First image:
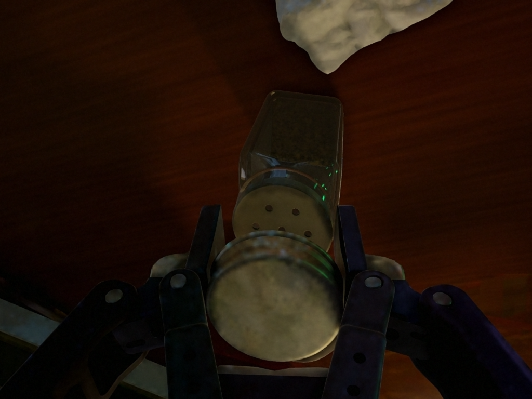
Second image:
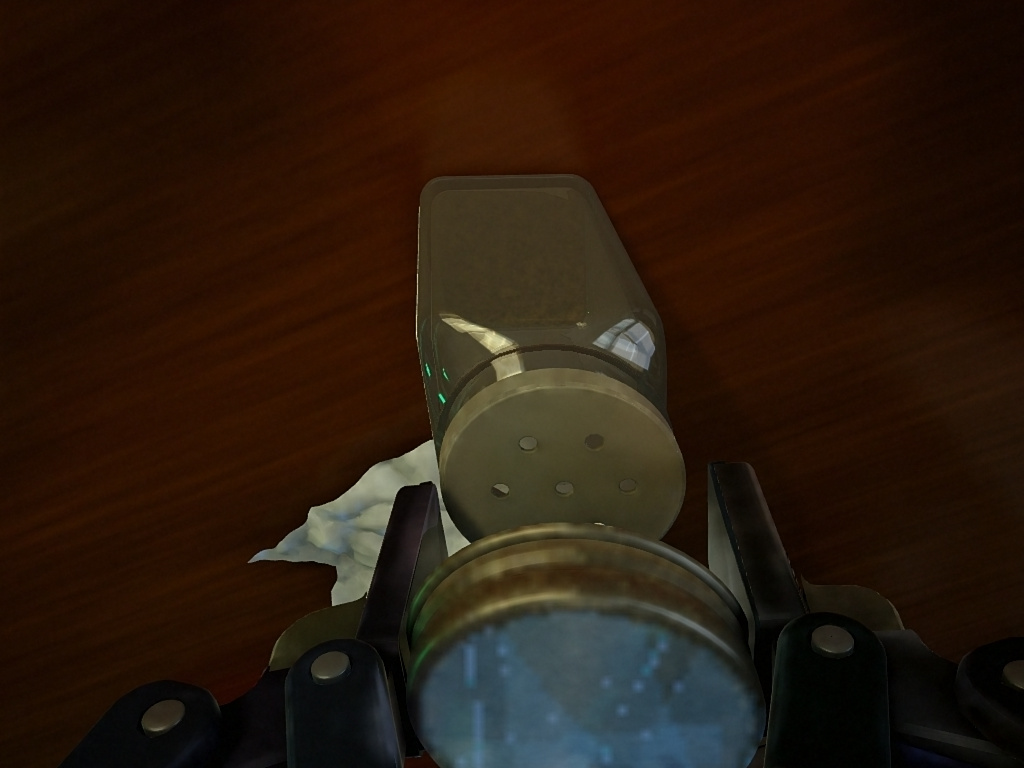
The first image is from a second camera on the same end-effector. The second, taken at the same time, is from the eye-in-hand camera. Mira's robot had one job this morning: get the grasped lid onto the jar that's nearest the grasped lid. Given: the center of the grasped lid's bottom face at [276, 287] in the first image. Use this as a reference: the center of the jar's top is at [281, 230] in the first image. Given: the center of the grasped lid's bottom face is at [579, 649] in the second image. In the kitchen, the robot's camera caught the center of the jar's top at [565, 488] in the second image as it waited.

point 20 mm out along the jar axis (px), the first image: [275, 260]
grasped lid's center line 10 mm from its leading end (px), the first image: [276, 307]
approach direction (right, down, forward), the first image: [0.13, -0.49, 0.86]
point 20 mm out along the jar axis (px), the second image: [581, 575]
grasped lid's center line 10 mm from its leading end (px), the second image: [582, 714]
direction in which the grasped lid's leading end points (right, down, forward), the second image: [0.03, -0.56, 0.83]
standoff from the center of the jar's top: 33.9 mm
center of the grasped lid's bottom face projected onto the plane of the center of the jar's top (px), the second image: [553, 487]
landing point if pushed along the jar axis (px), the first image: [286, 231]

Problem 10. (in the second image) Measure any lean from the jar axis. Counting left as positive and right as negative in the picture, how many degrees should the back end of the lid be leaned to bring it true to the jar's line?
-5.4°

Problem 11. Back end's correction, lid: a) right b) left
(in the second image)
a

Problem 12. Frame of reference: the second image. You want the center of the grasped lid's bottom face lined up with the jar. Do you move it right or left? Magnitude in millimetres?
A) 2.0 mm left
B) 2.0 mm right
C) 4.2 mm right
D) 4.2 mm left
B

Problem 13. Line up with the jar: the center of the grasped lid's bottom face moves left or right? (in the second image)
right

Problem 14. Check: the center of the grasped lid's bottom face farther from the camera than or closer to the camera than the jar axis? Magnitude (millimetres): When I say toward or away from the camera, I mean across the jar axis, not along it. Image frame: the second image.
closer, 0.6 mm

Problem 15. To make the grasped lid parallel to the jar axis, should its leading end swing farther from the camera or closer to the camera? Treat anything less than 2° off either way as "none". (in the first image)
none

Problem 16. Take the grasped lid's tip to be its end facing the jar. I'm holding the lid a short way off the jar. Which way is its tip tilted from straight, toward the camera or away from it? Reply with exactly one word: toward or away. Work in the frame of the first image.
away
